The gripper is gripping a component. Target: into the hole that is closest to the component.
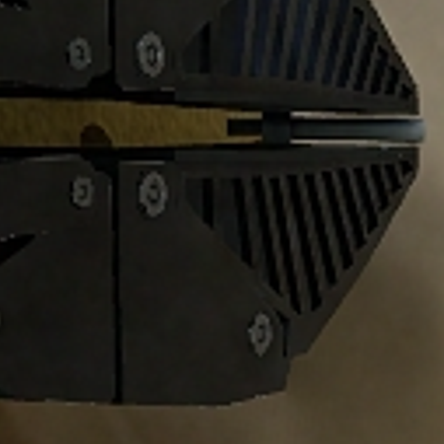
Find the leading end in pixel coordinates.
(227, 126)

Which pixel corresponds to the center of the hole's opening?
(98, 151)

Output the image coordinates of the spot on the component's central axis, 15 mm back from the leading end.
(334, 129)

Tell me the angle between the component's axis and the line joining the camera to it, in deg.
84.3

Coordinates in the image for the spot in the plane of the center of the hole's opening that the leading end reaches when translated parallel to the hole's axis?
(84, 149)

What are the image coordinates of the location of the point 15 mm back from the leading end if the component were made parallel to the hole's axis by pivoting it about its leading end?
(325, 110)

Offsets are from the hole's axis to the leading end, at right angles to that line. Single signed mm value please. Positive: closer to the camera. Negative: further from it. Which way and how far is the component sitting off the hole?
3.6

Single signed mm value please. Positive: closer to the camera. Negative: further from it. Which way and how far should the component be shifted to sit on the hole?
-3.6

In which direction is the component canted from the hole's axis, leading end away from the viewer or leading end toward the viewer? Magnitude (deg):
18.7 degrees toward

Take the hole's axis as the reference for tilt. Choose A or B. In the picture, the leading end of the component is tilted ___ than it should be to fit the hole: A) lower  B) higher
B

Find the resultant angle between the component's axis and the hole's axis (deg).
21.9
